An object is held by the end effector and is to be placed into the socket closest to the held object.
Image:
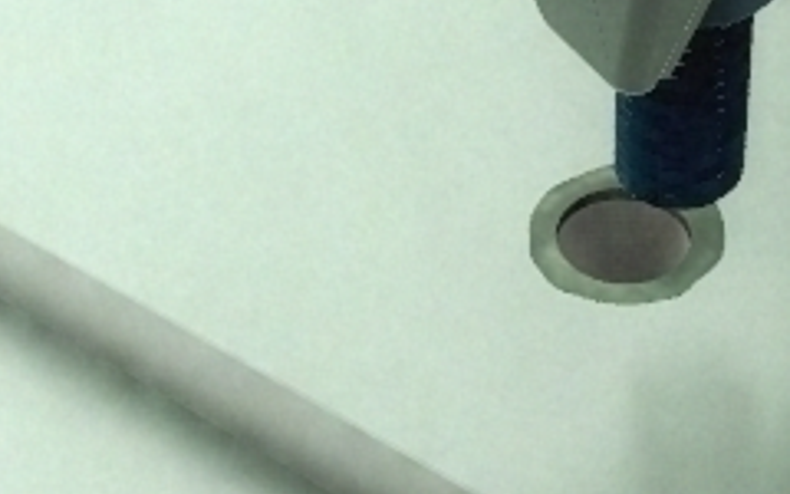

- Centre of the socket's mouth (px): (622, 235)
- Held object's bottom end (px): (678, 165)
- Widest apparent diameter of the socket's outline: 135 px
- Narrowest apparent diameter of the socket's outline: 95 px
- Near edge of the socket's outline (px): (622, 285)
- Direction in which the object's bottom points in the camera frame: [0.19, 0.69, 0.70]
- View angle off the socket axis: 42 degrees
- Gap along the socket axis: 14.3 mm
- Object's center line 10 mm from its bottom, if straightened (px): (678, 56)
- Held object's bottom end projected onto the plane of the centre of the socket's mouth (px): (678, 311)
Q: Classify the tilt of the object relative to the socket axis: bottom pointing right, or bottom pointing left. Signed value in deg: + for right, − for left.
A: -1
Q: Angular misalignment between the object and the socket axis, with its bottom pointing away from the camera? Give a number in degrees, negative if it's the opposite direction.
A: 4
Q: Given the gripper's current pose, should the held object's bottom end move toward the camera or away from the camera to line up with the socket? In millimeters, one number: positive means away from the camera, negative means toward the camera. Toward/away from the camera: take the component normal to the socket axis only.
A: 6.7
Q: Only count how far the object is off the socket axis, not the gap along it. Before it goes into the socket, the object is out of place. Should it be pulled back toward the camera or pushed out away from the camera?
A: Pushed out
